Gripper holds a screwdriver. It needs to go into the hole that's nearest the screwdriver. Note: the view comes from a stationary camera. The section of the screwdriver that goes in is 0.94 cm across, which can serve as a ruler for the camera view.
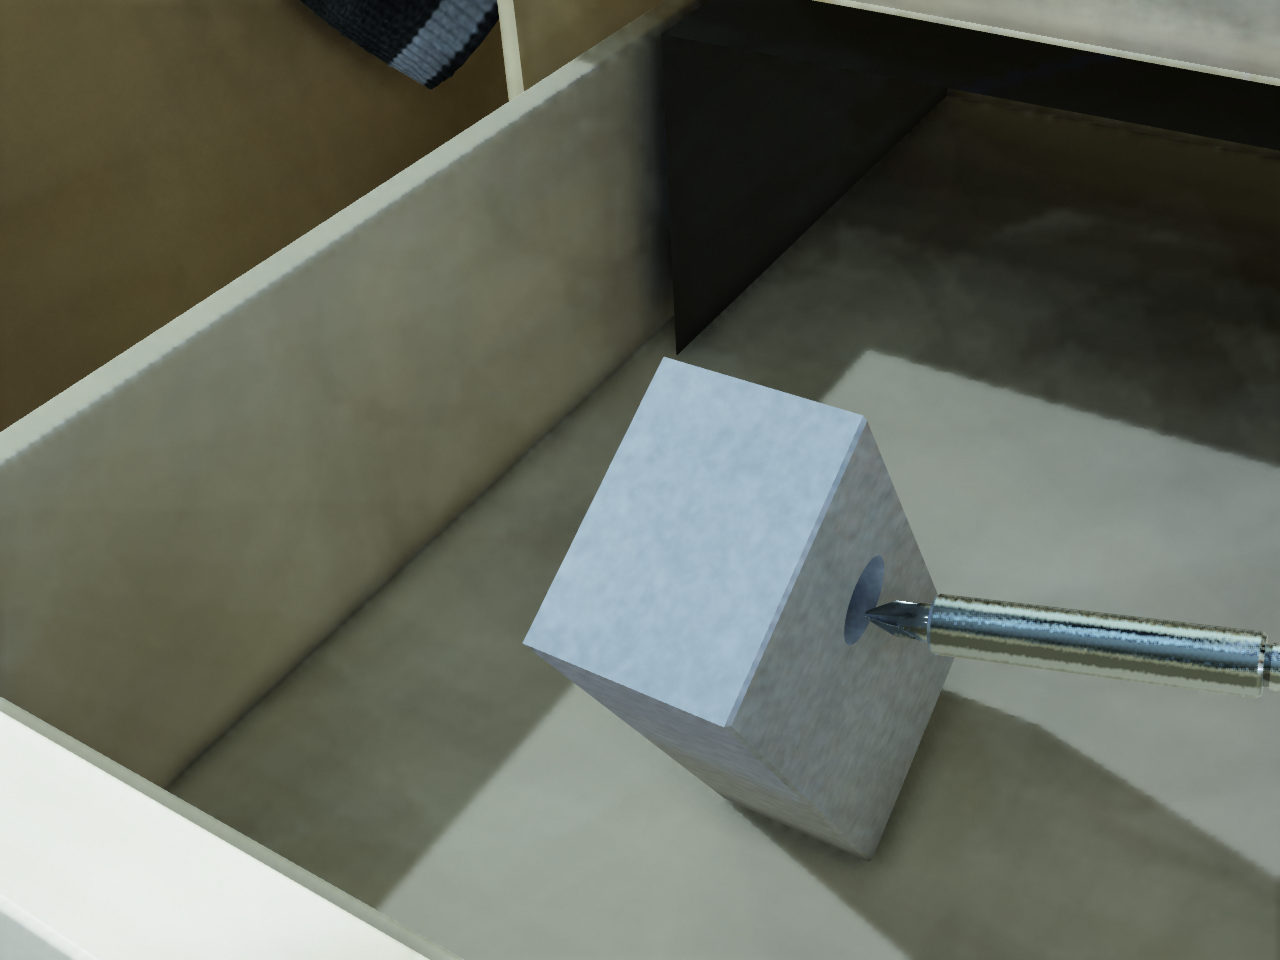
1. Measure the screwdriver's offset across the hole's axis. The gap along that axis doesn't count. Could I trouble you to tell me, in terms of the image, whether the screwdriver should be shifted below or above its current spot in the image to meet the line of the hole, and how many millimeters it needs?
Above, 2.1 mm
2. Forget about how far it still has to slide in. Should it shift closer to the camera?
Yes
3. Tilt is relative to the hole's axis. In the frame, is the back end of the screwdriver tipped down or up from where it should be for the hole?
up
